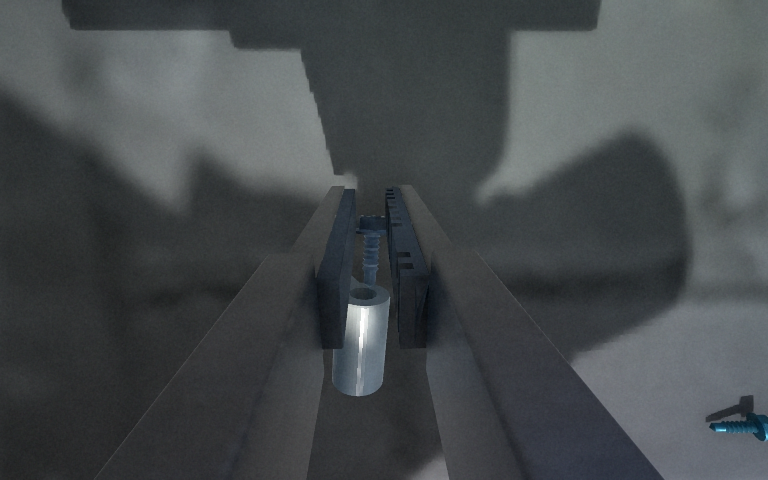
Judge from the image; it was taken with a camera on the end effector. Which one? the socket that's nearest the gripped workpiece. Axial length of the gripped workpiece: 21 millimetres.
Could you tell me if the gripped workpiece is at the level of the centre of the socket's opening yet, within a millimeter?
Yes

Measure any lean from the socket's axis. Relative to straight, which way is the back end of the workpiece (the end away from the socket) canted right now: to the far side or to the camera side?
Far side

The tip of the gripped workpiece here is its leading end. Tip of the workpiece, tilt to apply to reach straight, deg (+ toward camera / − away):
-9°

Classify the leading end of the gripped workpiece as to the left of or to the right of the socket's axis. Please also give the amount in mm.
Right, 1.6 mm

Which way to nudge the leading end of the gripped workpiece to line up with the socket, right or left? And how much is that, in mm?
Left, 1.6 mm
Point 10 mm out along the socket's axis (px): x=365, y=259
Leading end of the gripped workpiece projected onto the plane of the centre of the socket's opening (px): x=369, y=288
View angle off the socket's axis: 65°
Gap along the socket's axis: 0.0 mm
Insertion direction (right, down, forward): [-0.08, 0.96, 0.28]
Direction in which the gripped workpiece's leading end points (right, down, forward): [-0.06, 0.99, 0.13]
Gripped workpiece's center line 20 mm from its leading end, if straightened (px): x=373, y=220

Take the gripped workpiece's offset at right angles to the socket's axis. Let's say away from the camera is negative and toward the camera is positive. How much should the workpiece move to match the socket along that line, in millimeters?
+3.8 mm

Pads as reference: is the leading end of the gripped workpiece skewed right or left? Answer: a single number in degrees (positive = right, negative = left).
-4
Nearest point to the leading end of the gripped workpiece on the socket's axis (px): x=363, y=293
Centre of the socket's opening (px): x=363, y=293
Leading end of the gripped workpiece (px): x=369, y=288
